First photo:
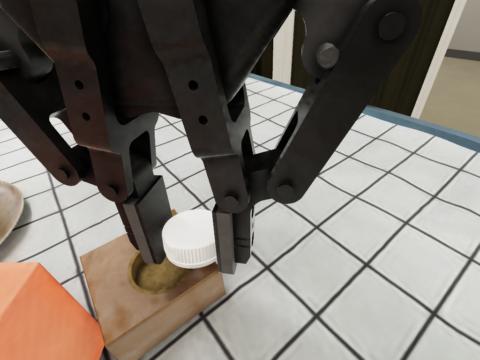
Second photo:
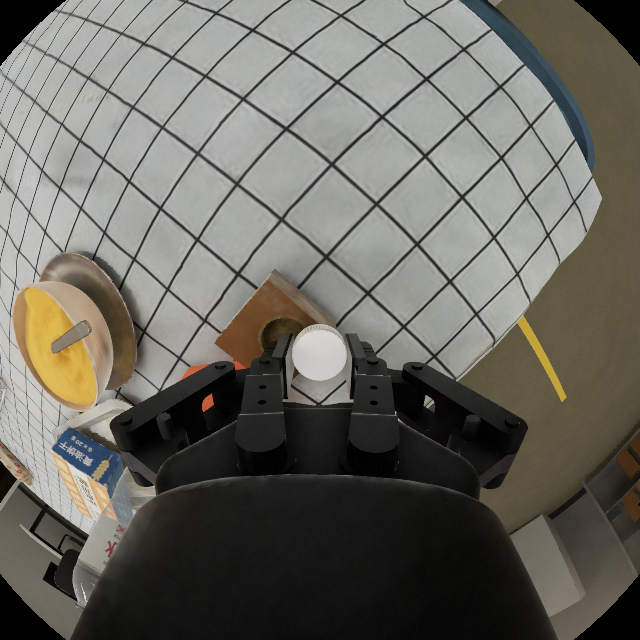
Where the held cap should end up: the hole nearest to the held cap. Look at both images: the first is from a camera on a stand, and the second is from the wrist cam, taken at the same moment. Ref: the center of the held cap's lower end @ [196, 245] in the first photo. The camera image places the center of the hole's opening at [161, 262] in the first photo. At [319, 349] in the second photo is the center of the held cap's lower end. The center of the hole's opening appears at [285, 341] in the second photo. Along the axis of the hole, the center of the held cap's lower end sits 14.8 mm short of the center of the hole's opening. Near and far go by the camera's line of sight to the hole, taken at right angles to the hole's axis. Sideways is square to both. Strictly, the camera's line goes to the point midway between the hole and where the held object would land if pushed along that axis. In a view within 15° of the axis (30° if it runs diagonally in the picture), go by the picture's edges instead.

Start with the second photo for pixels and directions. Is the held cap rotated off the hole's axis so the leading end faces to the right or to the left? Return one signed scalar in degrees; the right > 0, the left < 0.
1
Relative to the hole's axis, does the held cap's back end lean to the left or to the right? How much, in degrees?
1° left
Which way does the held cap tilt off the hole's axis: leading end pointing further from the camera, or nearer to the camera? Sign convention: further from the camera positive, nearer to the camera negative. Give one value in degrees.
12
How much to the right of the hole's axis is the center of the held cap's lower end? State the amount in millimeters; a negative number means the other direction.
21
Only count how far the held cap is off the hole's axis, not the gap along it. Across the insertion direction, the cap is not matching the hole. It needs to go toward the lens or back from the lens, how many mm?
Back from the lens, 6 mm.
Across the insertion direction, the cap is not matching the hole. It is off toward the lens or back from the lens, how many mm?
Toward the lens, 6 mm.
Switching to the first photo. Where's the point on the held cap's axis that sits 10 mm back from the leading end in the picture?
[194, 229]
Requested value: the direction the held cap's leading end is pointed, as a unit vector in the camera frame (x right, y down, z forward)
[0.02, 0.89, 0.46]
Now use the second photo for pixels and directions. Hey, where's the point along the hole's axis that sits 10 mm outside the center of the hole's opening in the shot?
[283, 348]
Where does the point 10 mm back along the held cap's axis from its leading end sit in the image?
[319, 354]
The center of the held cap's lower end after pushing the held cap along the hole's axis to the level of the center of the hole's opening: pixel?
[319, 337]
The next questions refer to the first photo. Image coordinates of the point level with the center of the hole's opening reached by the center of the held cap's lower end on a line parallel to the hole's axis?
[201, 263]
